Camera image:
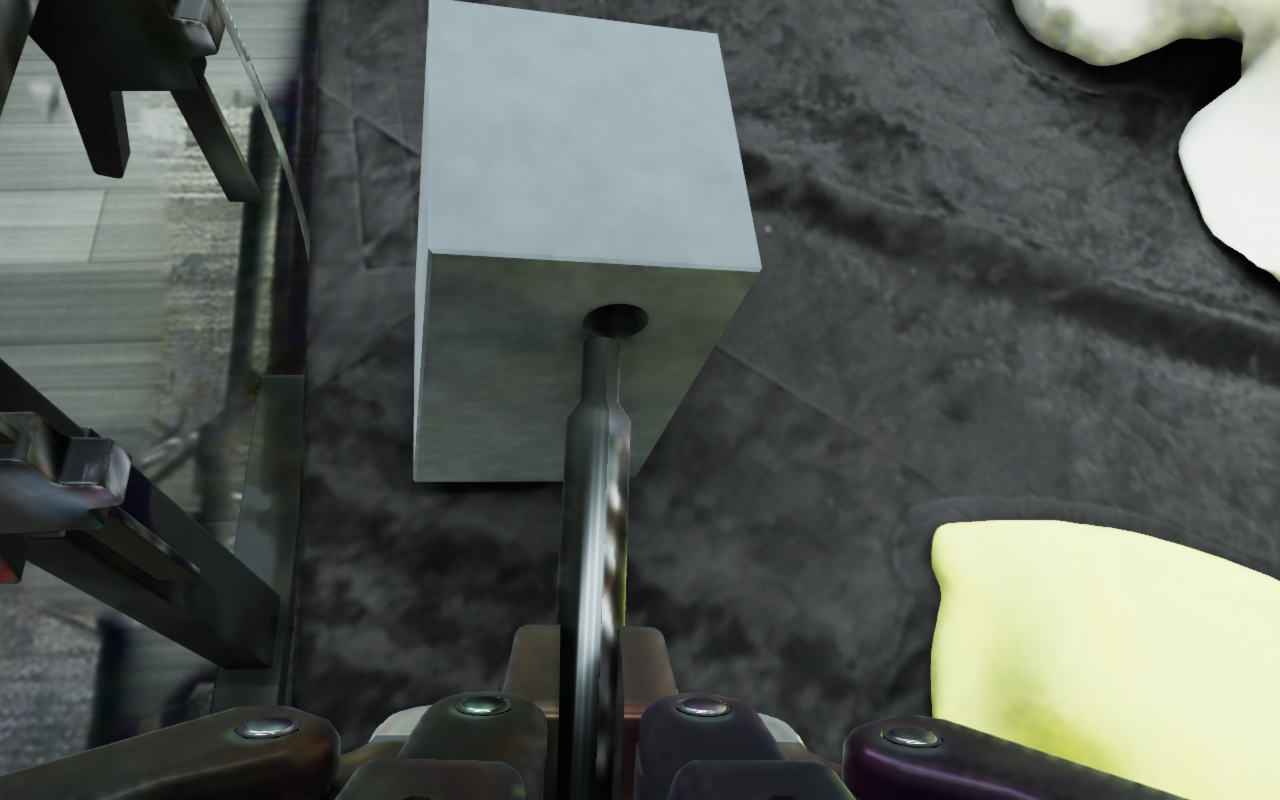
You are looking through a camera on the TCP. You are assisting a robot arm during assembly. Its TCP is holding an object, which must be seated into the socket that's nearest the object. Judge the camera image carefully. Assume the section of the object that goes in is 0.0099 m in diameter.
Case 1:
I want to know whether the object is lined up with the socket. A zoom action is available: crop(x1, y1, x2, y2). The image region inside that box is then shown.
crop(420, 220, 720, 520)
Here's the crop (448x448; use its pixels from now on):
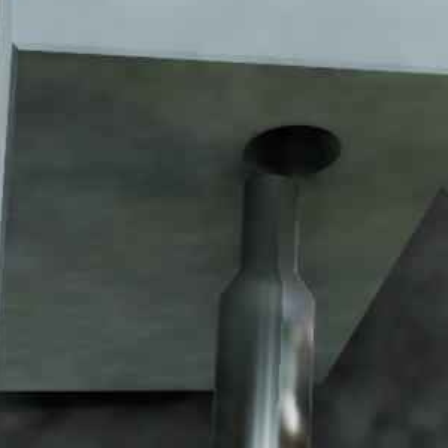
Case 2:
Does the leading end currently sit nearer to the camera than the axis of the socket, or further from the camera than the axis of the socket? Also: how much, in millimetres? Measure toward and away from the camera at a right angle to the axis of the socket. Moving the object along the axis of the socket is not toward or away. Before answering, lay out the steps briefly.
Leading end at (271, 185), socket at (292, 152)
Gap along the axis ≈ 2.2 mm
Pushed straight in, it lands at (269, 167)
Its miss has a component of 13.6 px further from the camera
Scale that way ≈ 4.82 px/mm
Offset = 13.6 / 4.82 = 2.8 mm
Answer: further, 2.8 mm
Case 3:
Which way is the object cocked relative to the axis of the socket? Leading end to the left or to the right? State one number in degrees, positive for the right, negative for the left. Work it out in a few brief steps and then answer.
Leading end at (271, 185)
20 mm back along its center line: (264, 365)
If it were straight, that would be at (287, 356)
The difference has a component of 24.6 px to the left
At about 9.84 px/mm, that's 24.6 / 9.84 = 2.5 mm
Its back end leans asin(2.5 / 20) = 7° that way, so its leading end points to the right
Answer: 7
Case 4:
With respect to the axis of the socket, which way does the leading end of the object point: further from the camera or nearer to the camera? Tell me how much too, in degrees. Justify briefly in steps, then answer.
If it were straight, the object would be seen about 60° from end-on
It's seen about 67° from end-on
Its back end leans 67 - 60 = 7° further from the camera, so its leading end points nearer to the camera
Answer: nearer, 7°
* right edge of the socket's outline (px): (342, 147)
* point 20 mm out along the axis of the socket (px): (309, 322)
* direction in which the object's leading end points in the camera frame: [0.02, -0.94, 0.33]
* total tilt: 10°
